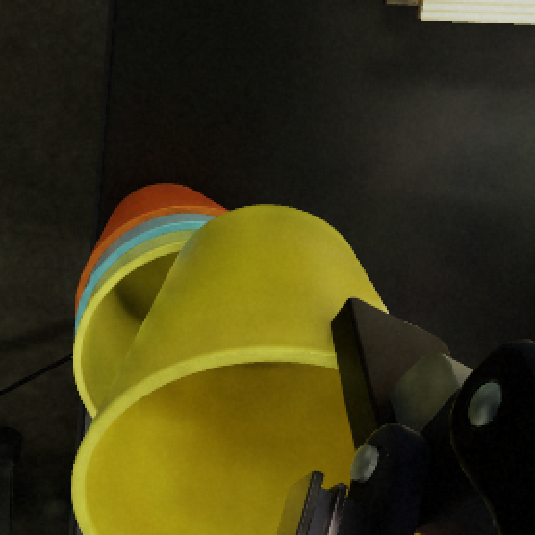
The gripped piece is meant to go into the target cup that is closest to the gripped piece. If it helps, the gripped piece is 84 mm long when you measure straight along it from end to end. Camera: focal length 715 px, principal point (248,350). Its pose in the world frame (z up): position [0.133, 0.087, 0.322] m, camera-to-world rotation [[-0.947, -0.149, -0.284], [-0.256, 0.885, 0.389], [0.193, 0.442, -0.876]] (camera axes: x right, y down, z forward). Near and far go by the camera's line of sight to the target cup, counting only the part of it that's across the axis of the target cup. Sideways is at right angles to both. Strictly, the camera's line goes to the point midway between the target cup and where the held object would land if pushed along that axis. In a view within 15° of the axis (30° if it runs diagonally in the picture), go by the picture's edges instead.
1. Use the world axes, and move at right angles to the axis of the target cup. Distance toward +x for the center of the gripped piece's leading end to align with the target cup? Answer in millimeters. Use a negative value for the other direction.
11

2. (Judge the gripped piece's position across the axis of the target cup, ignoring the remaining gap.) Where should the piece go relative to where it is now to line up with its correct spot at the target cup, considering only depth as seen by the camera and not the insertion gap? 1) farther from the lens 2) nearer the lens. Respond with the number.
1

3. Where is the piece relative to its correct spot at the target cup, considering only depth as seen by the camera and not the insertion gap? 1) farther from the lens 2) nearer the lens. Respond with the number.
2

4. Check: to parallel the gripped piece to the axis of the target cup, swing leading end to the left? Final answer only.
yes

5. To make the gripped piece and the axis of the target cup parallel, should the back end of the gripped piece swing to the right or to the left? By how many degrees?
14° right

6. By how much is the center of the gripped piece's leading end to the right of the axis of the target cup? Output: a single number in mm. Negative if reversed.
26

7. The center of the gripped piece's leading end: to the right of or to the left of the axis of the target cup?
right

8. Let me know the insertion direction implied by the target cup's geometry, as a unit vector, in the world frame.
[0.00, 0.00, -1.00]

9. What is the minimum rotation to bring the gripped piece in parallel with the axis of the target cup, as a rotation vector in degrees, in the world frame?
[12, -9, 0]

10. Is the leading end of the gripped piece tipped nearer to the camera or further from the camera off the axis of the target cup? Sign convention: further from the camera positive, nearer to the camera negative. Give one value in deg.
-5

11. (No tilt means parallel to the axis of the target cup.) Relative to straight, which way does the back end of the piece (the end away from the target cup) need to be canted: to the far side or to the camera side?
Camera side

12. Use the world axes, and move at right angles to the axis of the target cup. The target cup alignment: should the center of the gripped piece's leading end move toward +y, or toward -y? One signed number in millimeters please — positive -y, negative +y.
-30

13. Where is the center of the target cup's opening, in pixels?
(201,360)

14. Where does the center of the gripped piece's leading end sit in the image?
(266,290)

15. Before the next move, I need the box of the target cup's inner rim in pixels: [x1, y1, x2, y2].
[80, 248, 313, 457]

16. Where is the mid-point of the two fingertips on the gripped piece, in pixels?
(272,438)

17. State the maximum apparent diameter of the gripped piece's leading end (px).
189

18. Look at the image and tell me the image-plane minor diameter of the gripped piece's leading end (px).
162

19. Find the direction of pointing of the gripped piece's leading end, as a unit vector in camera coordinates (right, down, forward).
[0.01, -0.59, 0.81]

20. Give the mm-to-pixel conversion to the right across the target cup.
3.2

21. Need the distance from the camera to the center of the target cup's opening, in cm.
22.6 cm

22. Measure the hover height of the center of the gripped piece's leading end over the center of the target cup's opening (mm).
9

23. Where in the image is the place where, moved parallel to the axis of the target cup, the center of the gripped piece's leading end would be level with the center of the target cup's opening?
(259,279)
